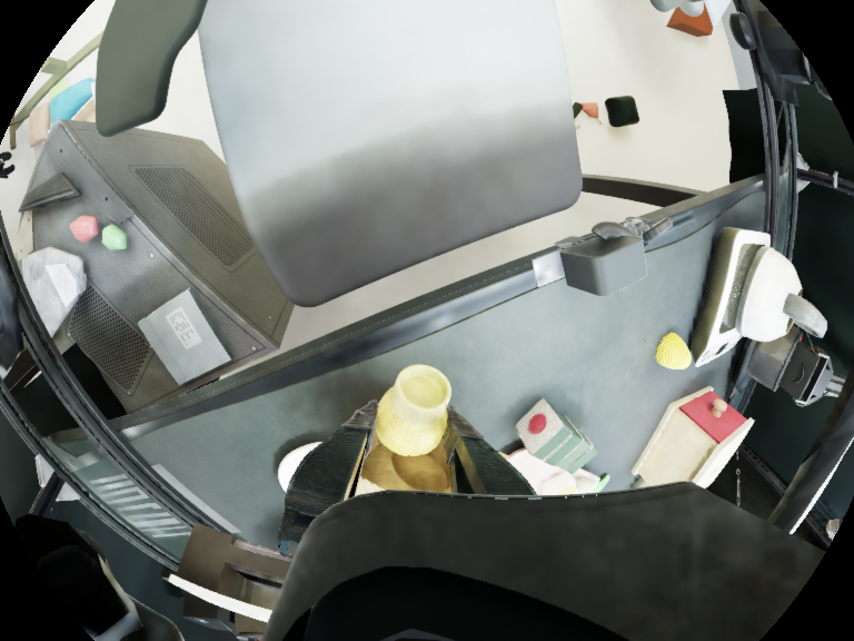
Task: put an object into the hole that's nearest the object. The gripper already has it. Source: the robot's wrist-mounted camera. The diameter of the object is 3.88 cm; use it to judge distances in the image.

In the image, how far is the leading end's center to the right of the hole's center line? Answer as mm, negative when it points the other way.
-17.8

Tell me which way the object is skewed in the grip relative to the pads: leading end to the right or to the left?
Left

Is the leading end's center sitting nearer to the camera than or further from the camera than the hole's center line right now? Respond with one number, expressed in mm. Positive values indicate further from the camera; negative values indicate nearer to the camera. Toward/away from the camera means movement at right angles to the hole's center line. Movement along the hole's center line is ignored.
8.3

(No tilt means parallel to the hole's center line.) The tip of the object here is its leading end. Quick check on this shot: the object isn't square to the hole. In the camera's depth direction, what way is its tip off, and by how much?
Away from the camera, 8.9°

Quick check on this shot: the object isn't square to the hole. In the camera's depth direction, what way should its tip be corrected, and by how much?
Toward the camera, 8.9°
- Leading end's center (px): [408, 425]
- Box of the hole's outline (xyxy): [391, 431, 461, 492]
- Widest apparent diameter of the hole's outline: 71 px
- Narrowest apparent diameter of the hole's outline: 58 px
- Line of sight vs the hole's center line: 34.4°
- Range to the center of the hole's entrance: 18.2 cm
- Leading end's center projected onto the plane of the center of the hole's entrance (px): [403, 436]
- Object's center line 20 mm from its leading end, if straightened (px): [417, 402]
